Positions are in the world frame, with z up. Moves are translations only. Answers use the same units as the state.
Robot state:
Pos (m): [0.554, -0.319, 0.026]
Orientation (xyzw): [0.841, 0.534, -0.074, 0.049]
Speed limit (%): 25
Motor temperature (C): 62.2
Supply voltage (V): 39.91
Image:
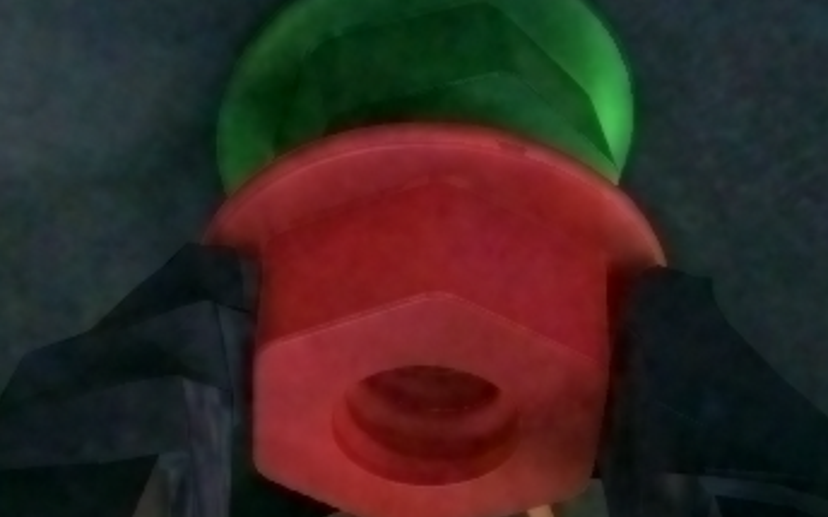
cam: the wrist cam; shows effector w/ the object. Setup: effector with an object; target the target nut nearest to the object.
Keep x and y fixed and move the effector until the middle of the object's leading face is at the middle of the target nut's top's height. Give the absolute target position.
[0.554, -0.319, 0.017]
